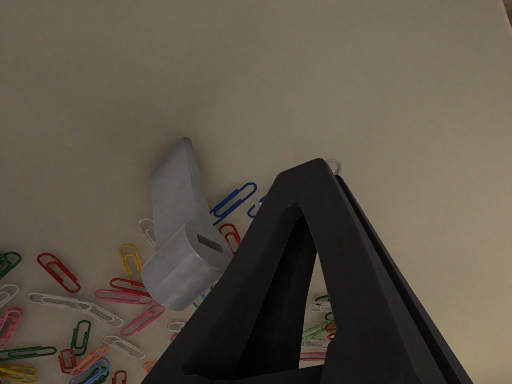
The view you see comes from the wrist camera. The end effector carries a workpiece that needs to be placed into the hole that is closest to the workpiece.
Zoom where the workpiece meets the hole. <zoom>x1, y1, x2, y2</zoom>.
<zoom>170, 160, 280, 270</zoom>
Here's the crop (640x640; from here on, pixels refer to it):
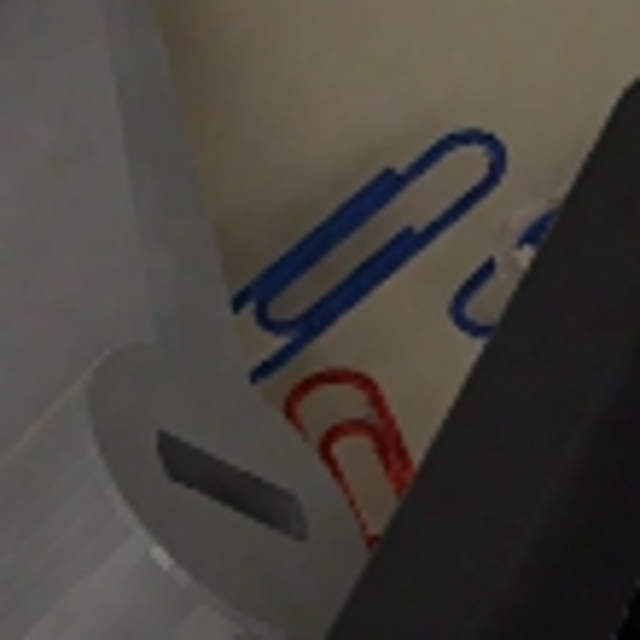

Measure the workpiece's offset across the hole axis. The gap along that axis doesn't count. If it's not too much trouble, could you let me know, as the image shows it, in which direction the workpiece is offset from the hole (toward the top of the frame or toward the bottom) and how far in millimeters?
Toward the bottom of the frame, 2 mm

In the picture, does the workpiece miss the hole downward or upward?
It misses downward in the picture.

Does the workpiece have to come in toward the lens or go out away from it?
in

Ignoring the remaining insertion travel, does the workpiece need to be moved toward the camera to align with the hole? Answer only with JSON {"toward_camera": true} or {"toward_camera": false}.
{"toward_camera": true}

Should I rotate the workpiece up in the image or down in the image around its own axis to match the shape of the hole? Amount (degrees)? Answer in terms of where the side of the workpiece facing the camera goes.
8 degrees down

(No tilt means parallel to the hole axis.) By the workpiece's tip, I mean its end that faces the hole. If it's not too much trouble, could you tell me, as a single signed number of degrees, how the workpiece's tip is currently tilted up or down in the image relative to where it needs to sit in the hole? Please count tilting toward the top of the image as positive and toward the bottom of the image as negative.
+12°

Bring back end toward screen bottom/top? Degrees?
Toward screen top, 12°
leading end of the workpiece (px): (509, 285)
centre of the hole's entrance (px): (233, 487)
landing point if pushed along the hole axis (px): (275, 505)
